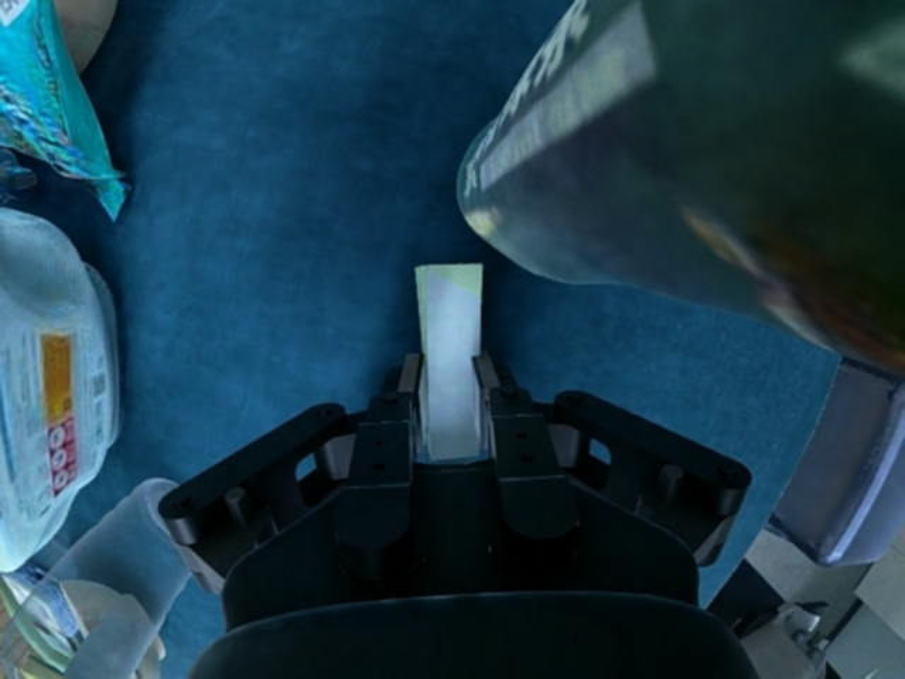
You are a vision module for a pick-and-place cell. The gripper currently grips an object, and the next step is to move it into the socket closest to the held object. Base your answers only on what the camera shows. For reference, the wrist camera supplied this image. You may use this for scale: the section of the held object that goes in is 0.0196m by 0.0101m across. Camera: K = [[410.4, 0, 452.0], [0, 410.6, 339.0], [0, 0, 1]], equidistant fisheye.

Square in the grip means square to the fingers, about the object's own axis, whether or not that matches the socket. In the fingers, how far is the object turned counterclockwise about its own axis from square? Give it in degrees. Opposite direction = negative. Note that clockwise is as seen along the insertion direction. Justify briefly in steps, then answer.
Across its leading end, its midline runs from (429, 455) to (476, 451)
Square in the fingers, that would run from (429, 454) to (477, 453)
So it's rolled about 7° counterclockwise
Answer: +7

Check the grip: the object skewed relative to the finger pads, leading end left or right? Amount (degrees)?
left, 2°

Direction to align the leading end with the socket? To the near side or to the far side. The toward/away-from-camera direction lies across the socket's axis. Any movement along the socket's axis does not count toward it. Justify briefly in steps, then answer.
Leading end at (453, 453), socket at (452, 471)
Gap along the axis ≈ 4.0 mm
Pushed straight in, it lands at (453, 462)
Its miss has a component of 9.1 px to the far side
Scale that way ≈ 1.23 px/mm
Offset = 9.1 / 1.23 = 7.4 mm
Answer: near side

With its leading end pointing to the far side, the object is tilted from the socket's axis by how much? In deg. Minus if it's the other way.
-1

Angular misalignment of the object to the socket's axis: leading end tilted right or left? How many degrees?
right, 1°

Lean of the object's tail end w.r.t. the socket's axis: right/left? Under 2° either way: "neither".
neither

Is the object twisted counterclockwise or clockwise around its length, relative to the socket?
counterclockwise
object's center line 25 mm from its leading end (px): (452, 396)
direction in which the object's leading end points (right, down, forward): [0.01, 0.98, 0.20]
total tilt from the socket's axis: 1°
